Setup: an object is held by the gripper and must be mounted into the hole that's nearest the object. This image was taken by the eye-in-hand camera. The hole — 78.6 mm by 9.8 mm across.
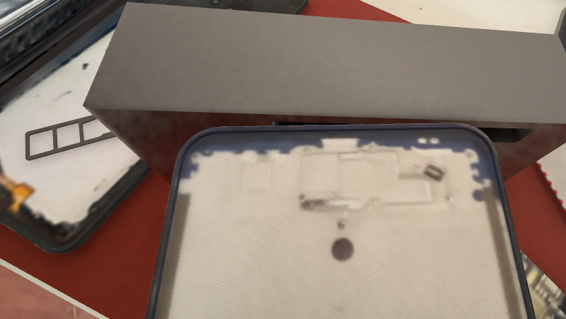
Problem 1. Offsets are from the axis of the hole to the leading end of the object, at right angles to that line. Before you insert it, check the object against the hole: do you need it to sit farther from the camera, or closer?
Farther

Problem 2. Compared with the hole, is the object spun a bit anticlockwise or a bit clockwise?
anticlockwise

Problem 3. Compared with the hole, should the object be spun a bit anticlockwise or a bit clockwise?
clockwise

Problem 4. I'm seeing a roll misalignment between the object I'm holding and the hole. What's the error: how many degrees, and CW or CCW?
4° CCW

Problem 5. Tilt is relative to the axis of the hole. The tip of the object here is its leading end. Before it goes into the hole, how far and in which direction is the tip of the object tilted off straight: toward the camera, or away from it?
4° toward the camera

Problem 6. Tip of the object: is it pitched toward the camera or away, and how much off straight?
Toward, 4°

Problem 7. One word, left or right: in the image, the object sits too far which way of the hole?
left

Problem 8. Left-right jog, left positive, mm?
-18 mm

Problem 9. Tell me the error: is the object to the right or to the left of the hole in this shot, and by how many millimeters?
To the left, 18 millimeters
